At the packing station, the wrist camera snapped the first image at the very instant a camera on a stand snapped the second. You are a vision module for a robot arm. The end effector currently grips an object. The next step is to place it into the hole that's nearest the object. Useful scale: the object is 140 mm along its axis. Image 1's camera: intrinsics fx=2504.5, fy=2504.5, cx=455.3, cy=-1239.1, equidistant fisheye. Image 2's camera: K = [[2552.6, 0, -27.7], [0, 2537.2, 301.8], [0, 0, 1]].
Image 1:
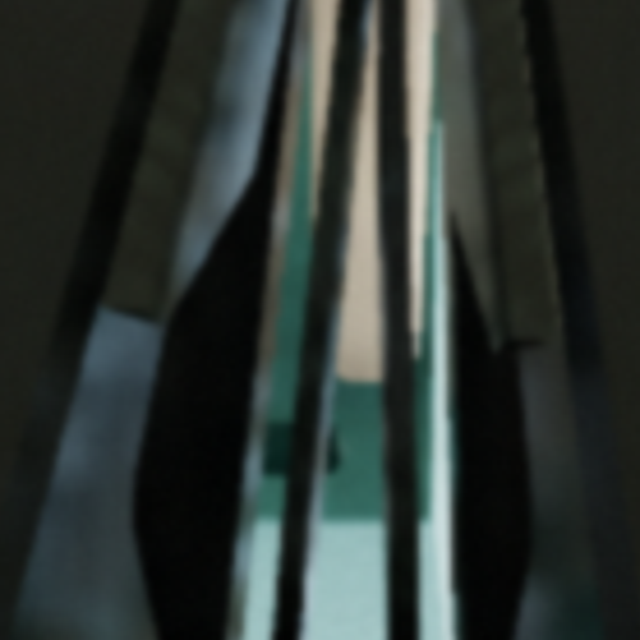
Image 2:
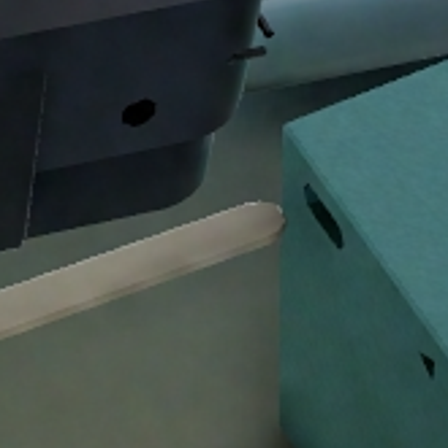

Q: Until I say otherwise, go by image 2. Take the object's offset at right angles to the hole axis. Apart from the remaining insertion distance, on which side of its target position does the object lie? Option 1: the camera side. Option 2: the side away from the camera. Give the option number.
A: 2
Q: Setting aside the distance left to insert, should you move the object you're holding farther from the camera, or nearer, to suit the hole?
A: Nearer
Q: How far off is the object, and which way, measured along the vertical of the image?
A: 1.7 mm toward the top
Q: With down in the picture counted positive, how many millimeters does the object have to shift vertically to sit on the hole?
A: 1.7 mm
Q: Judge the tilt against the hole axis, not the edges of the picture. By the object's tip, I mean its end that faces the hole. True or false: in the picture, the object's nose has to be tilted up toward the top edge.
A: True
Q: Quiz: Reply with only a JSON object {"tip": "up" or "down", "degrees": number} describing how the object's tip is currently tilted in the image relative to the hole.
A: {"tip": "down", "degrees": 2}
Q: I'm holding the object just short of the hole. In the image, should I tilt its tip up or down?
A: Up
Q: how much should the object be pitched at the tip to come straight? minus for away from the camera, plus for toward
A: -4°
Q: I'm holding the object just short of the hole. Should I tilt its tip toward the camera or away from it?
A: Away from the camera.
